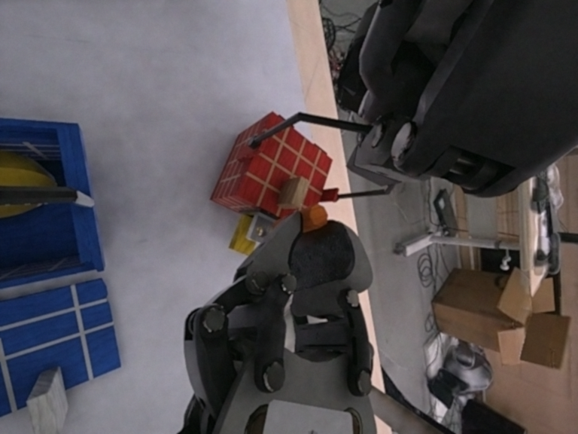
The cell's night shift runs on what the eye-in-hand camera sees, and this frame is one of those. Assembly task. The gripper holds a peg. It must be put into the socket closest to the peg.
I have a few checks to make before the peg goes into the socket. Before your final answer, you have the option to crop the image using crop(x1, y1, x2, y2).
crop(200, 170, 300, 270)
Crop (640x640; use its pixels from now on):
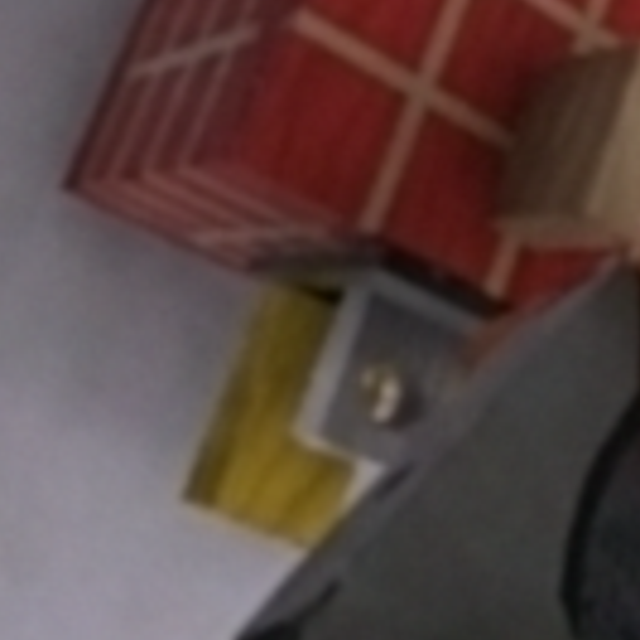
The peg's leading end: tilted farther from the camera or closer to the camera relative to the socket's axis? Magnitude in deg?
Hard to tell from this view: somewhere between 31° closer and 17° farther. I'd look again from closer, or from another side.
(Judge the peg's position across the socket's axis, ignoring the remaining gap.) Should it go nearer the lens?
Yes
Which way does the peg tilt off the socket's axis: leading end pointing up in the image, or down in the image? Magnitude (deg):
Can't tell exactly from this view: somewhere between 7° up and 41° down. A closer look or another angle would help.
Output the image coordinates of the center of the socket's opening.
[395, 394]
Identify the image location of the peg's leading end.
[453, 398]
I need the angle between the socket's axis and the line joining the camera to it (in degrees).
29°
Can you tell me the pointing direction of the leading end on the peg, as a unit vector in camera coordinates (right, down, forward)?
[-0.52, 0.22, 0.83]
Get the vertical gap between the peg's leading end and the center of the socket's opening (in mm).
11.2 mm
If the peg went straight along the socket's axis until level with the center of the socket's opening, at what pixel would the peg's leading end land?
[407, 393]
